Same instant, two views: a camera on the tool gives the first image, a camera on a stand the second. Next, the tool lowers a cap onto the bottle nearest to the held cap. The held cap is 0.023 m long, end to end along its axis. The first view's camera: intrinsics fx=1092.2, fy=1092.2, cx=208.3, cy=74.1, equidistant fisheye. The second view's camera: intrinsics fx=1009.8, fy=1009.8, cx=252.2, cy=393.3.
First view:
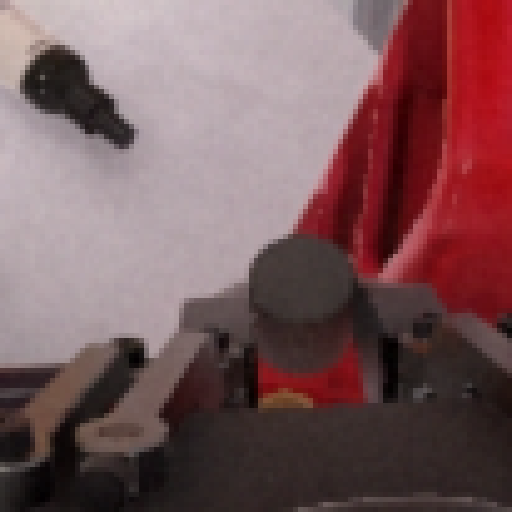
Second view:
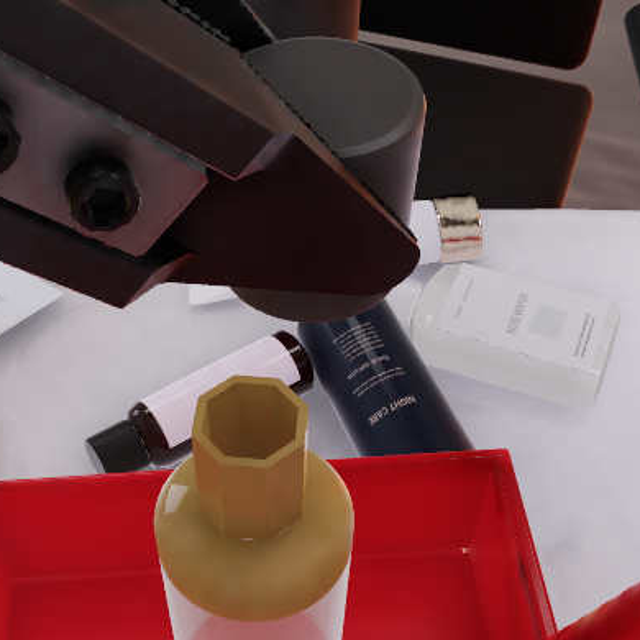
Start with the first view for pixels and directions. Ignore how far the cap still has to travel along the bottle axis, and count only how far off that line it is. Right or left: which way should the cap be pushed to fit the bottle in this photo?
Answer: It should be pushed to the left.
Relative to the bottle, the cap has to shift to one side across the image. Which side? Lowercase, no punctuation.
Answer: left
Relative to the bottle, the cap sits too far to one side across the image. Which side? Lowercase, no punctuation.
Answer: right
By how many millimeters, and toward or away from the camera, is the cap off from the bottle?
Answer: 8 mm away from the camera.
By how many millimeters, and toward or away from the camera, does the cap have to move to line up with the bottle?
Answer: 8 mm toward the camera.
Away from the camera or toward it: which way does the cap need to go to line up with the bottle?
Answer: toward
